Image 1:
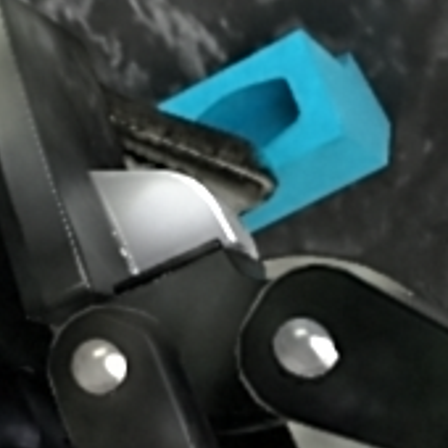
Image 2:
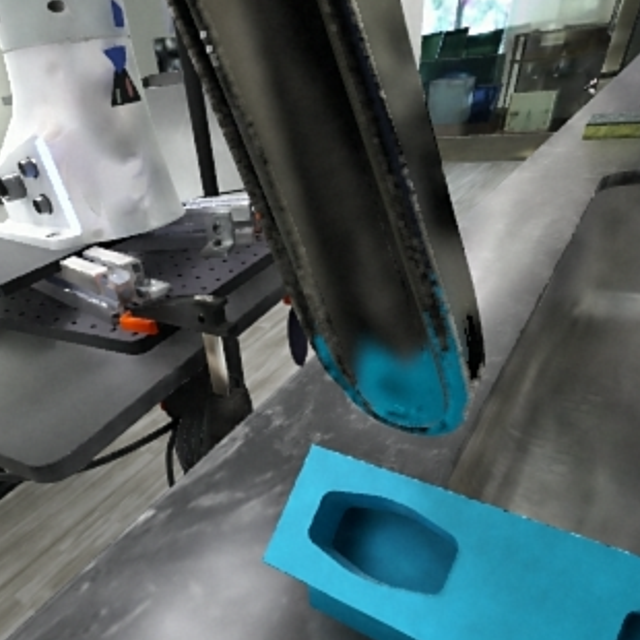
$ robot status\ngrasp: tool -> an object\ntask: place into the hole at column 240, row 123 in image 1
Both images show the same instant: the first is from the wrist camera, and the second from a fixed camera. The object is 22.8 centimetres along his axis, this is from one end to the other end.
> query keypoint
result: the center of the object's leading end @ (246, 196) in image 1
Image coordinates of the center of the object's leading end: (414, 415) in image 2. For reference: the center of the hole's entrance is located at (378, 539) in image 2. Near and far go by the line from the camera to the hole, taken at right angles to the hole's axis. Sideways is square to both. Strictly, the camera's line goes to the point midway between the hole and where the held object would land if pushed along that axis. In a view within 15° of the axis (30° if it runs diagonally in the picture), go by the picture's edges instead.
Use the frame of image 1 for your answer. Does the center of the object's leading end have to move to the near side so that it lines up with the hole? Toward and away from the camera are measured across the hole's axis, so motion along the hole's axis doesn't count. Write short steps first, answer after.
Leading end at (246, 196), hole at (240, 123)
Gap along the axis ≈ 12.2 mm
Pushed straight in, it lands at (271, 208)
Its miss has a component of 67.6 px to the near side
Scale that way ≈ 4.26 px/mm
Offset = 67.6 / 4.26 = 15.9 mm
So: no
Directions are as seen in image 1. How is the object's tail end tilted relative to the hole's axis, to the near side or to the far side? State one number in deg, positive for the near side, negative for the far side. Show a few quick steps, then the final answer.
If it were straight, the object would be seen about 27° from end-on
It's seen about 23° from end-on
Its tail end leans 27 - 23 = 4° to the near side, so its leading end points to the far side
So: 4
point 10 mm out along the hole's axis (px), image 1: (220, 111)
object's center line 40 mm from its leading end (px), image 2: (349, 218)
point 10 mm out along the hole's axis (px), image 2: (367, 532)
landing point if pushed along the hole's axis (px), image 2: (421, 439)
